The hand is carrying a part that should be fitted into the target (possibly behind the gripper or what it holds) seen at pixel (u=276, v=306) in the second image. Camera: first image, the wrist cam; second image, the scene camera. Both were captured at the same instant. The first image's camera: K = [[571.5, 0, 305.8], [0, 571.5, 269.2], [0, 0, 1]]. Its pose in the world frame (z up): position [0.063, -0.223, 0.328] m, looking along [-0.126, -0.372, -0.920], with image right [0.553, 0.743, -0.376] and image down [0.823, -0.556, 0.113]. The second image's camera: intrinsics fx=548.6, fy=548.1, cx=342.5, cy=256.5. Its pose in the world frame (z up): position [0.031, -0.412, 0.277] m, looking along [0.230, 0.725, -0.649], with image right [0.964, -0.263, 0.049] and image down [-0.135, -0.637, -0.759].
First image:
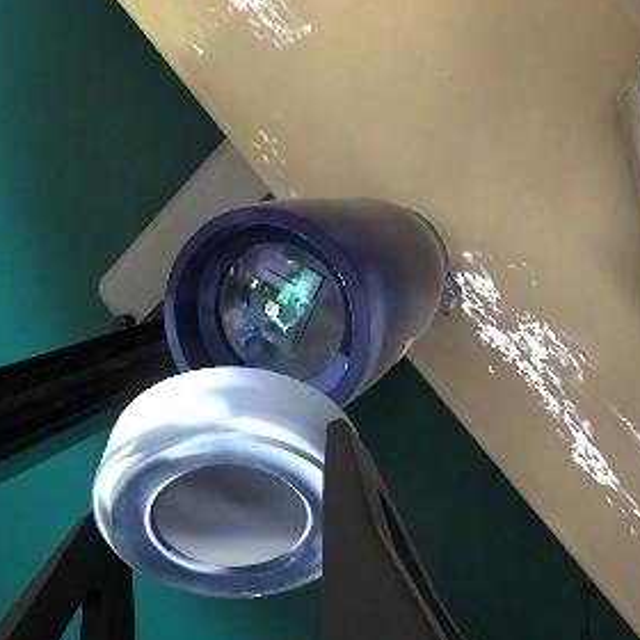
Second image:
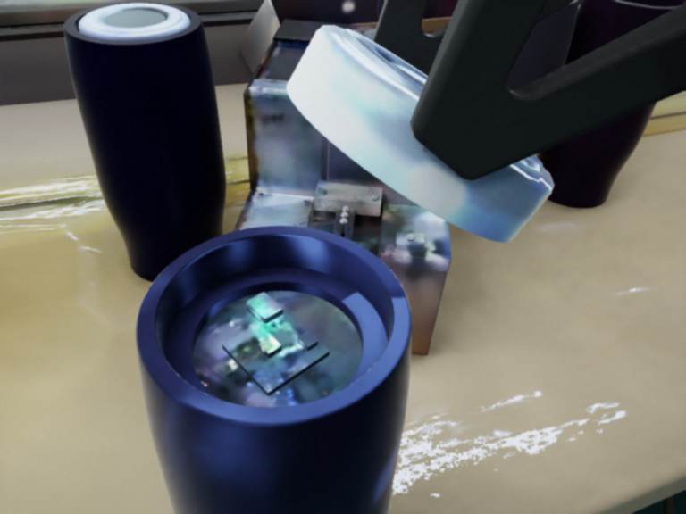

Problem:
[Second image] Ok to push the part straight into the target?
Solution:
No. Swing the part's tail end 29 degrees left and 14 degrees towards the camera, pivoting on its leading end. Move the part 29 mm left and 6 mm towards the camera. Then push it straight in.
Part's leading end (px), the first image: [237, 466]
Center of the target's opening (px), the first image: [258, 322]
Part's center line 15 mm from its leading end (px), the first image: [231, 521]
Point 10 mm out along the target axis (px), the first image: [243, 328]
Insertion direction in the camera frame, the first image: [0.38, -0.11, 0.92]
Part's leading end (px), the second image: [403, 157]
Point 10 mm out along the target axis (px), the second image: [275, 278]
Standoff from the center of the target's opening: 43 mm
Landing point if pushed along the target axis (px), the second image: [384, 294]
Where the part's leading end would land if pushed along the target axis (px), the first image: [305, 405]
